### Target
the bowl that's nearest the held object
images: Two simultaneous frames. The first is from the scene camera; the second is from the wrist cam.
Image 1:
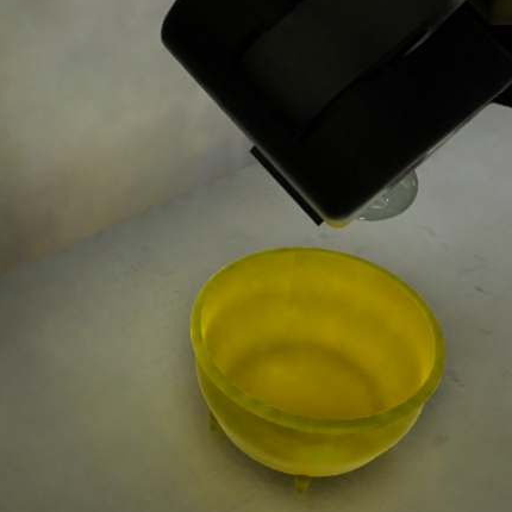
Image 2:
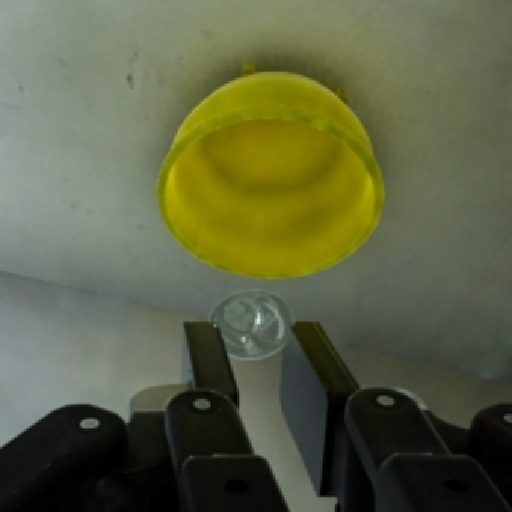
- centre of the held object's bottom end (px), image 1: [365, 193]
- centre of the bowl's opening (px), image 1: [315, 327]
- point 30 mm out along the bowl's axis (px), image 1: [331, 231]
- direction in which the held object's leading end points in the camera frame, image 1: [0.17, 0.65, 0.74]
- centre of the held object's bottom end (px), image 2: [249, 313]
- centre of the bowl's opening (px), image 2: [266, 204]
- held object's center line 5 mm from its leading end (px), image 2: [252, 330]
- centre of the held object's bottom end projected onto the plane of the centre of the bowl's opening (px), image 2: [261, 188]
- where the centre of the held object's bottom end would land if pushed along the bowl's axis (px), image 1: [339, 334]

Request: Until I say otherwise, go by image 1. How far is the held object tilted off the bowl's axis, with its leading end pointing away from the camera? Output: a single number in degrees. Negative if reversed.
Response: 10.0

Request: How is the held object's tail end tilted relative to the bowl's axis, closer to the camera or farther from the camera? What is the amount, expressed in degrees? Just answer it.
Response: 10.0 degrees closer

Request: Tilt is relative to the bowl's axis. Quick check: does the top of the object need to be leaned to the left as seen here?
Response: No.

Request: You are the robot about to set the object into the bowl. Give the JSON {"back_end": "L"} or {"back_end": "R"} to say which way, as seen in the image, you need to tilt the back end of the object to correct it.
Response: {"back_end": "R"}

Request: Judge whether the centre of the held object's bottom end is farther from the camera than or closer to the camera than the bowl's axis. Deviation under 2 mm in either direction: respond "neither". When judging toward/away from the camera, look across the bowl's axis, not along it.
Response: neither

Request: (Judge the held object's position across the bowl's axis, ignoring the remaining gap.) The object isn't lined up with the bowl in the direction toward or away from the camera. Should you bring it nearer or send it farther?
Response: Farther

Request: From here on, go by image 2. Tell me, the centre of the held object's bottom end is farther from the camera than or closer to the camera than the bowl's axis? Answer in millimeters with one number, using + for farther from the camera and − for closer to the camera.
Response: -5.5

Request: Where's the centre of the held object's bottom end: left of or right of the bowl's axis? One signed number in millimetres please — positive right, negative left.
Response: -1.7

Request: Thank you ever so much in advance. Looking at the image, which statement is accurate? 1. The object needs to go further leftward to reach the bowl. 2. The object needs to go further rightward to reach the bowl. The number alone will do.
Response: 2
